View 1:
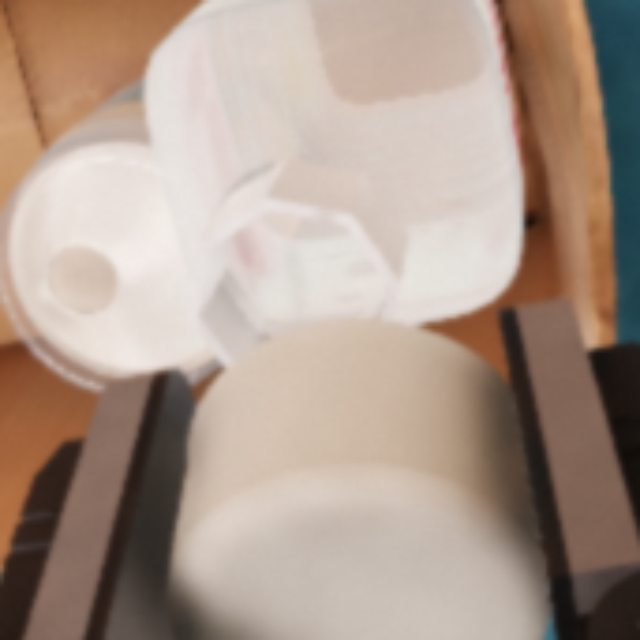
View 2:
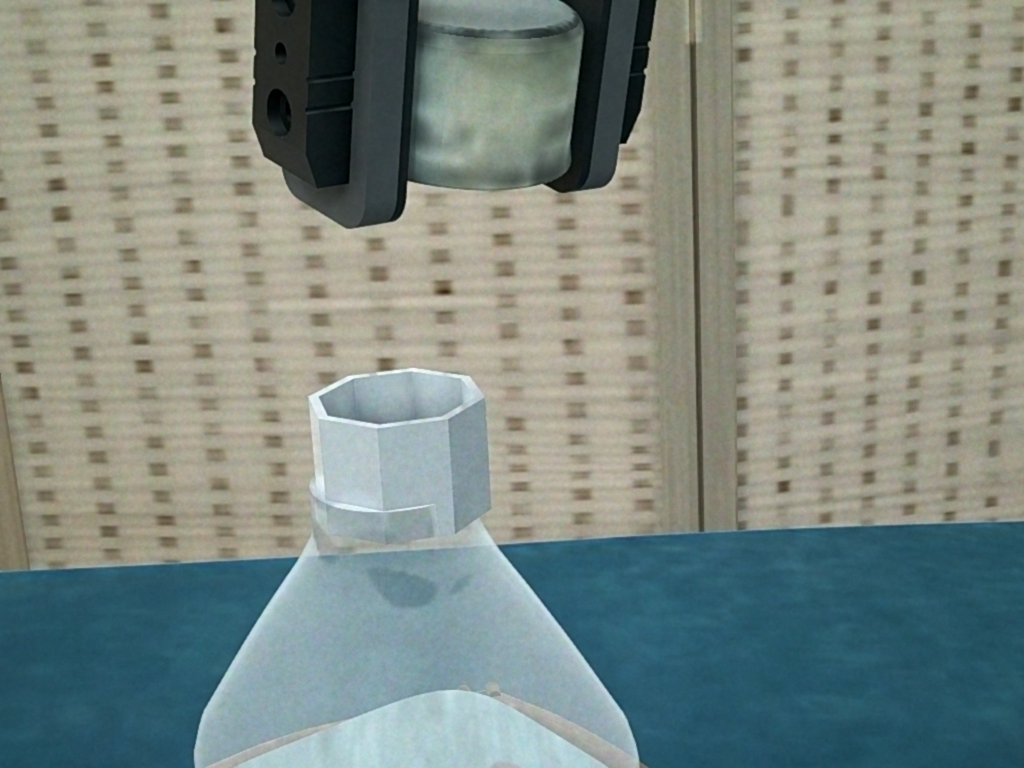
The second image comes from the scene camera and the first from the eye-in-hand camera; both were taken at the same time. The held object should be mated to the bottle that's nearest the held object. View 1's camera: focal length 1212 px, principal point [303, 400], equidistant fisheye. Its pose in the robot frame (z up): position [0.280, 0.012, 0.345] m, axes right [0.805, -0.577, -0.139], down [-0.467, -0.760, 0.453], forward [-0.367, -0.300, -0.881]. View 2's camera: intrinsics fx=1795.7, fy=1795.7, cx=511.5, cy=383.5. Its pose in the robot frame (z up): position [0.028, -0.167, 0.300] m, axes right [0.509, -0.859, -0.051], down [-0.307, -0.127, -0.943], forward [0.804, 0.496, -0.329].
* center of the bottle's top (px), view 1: [291, 302]
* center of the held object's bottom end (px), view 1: [360, 462]
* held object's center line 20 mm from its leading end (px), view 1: [358, 621]
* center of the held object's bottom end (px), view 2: [457, 151]
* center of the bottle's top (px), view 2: [396, 396]
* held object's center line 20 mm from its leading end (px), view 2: [470, 13]
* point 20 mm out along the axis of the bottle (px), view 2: [386, 265]
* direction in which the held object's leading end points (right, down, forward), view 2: [-0.10, 0.89, 0.44]
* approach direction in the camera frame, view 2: [0.05, 0.94, 0.33]
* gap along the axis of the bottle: 35.2 mm
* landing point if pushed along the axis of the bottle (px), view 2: [472, 384]
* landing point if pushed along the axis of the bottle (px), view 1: [388, 315]
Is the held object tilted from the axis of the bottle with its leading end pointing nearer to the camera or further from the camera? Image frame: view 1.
nearer
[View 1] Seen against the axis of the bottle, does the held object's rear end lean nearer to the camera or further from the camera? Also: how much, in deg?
further, 8°
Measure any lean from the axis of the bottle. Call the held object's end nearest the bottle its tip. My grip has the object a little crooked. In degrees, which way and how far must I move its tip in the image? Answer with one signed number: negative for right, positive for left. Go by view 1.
-8°
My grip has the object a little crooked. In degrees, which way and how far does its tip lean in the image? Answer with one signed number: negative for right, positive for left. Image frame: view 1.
8°
